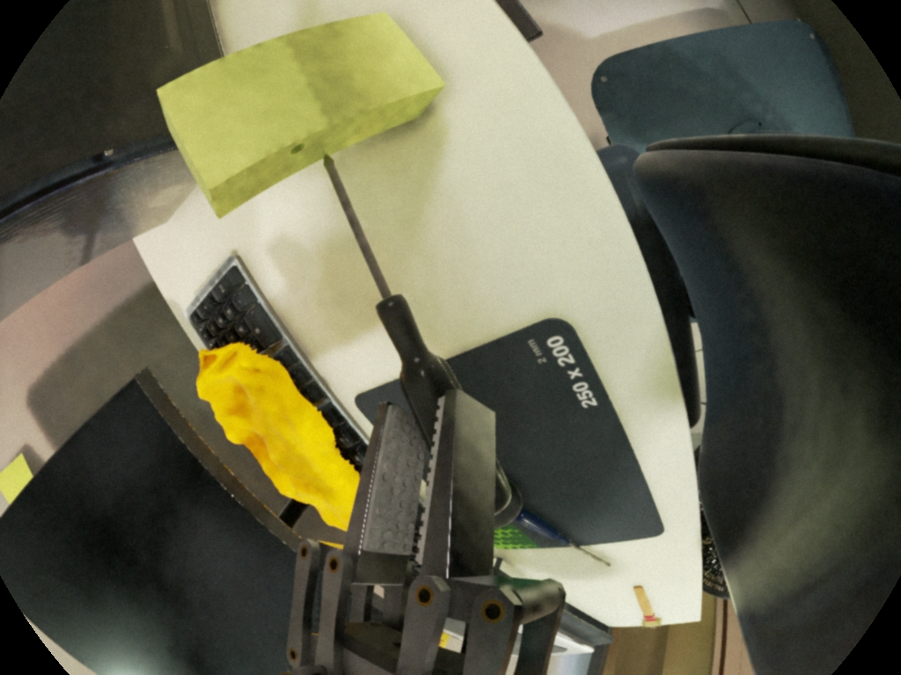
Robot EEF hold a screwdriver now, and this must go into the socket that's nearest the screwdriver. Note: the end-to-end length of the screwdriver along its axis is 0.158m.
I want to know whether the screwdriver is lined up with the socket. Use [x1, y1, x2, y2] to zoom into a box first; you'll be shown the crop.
[270, 100, 390, 220]
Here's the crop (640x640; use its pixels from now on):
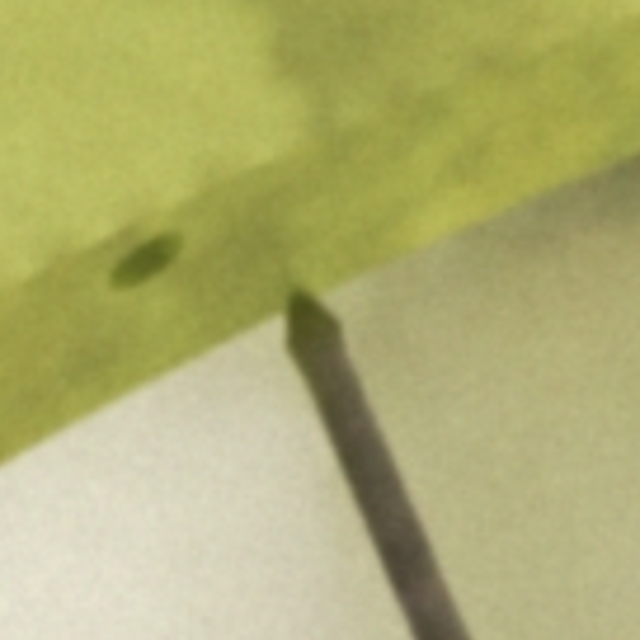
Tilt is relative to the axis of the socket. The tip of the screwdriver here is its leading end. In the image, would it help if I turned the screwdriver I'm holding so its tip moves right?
No
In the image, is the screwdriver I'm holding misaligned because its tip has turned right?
Yes
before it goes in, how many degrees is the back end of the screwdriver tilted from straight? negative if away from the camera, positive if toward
+8°
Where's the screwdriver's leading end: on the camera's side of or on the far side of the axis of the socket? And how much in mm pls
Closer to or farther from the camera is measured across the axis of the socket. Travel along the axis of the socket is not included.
Far side, 11.2 mm
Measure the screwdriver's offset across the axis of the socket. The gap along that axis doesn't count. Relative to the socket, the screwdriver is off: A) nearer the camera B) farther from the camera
B
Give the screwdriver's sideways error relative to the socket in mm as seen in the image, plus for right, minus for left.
+7.7 mm
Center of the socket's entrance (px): (146,261)
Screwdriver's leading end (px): (283,262)
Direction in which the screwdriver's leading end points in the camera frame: [-0.41, -0.90, -0.14]
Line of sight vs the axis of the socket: 67 degrees
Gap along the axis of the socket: 1.7 mm
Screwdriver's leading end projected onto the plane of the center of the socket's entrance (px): (271,245)
